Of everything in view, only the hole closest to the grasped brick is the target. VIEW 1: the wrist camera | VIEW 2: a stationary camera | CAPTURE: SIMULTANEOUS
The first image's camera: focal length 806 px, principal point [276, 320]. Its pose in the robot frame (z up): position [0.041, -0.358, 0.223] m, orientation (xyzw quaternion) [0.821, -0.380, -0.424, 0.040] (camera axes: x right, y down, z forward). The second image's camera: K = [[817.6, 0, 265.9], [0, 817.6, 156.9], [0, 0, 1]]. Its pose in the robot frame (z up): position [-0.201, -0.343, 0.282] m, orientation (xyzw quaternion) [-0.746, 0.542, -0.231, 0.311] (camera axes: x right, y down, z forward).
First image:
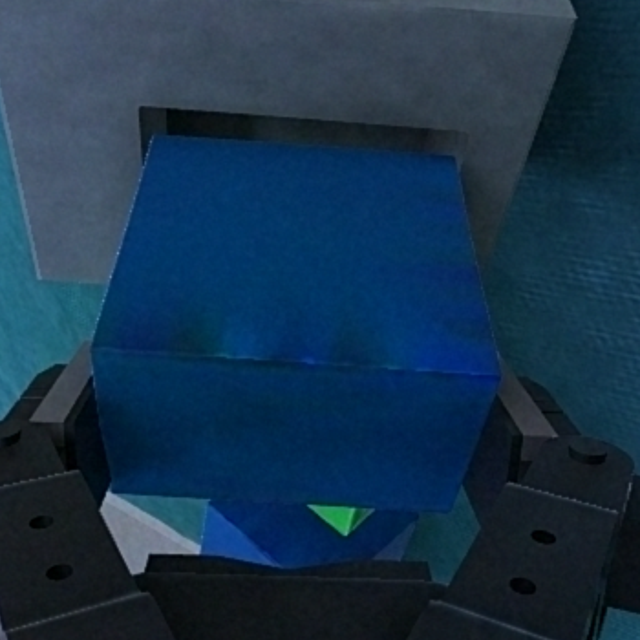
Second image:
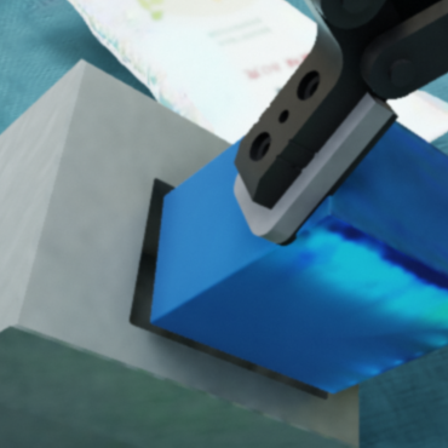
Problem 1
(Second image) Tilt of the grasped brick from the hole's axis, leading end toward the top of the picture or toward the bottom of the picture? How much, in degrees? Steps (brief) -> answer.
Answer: Leading end at [250, 297]
50 mm back along its center line: [385, 222]
If it were straight, that would be at [386, 235]
The difference has a component of 12.1 px toward the top of the picture
At about 4.24 px/mm, that's 12.1 / 4.24 = 2.9 mm
Its back end leans asin(2.9 / 50) = 3° that way, so its leading end points toward the bottom of the picture
So: down, 3°

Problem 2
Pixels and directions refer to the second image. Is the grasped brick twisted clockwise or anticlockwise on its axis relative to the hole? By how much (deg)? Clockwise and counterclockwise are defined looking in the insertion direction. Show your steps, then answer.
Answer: Across its leading end, its midline runs from [248, 362] to [252, 238]
Matched to the hole, that would run from [248, 362] to [252, 239]
So it's rolled about 0°
So: 0°

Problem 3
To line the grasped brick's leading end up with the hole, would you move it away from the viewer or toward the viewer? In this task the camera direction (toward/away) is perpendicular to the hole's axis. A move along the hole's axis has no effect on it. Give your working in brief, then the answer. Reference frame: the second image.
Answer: The second image: leading end at [250, 297], hole at [243, 291]
The first image: leading end at [297, 217], hole at [296, 200]
Let g be the gap along the axis, d the offset away from the second image's camera, and s the offset downward in the second image
s ≈ 2.3 mm
In the second image it looks 1.1 mm out along the axis: 0.7 g + 0.71 d - 0.01 s = 1.1
In the first image it looks 3.8 mm out along the axis: 0.64 g - 0.44 d + 0.63 s = 3.8
Solving: g = 2.8 mm, d = -1.2 mm
So: away

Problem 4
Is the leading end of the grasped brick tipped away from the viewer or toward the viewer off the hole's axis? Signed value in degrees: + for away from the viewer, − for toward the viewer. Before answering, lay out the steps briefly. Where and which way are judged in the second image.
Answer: Leading end at [250, 297]
50 mm back along its center line: [385, 222]
If it were straight, that would be at [386, 235]
The difference has a component of 5.2 px away from the viewer
At about 2.38 px/mm, that's 5.2 / 2.38 = 2.2 mm
Its back end leans asin(2.2 / 50) = 3° that way, so its leading end points toward the viewer
So: -3

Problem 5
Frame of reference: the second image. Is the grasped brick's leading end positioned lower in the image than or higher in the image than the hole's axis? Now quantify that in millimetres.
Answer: lower, 2.3 mm

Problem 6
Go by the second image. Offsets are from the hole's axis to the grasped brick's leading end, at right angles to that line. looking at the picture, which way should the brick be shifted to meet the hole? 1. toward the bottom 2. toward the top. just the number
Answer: 2

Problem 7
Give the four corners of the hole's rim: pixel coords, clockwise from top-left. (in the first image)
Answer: [137, 105], [472, 131], [428, 279], [148, 259]

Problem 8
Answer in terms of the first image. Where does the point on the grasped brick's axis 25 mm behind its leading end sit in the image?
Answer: [296, 292]

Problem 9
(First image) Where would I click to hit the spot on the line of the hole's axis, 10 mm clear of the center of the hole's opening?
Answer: [296, 230]

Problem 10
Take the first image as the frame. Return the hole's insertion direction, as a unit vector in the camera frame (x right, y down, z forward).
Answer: [0.04, -0.74, 0.67]

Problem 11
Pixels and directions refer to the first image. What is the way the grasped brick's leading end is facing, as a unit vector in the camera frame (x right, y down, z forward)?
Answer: [0.03, -0.69, 0.72]

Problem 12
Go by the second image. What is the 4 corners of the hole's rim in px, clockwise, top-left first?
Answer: [154, 177], [331, 266], [328, 400], [128, 323]

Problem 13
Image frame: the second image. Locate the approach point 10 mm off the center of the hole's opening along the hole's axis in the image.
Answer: [266, 280]

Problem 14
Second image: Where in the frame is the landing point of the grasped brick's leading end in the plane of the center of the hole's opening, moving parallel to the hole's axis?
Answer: [243, 300]

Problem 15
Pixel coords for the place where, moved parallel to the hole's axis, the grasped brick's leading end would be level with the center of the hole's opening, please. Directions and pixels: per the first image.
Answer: [298, 209]

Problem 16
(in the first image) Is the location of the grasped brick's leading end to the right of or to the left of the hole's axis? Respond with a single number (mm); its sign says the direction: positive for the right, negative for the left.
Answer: 0.3
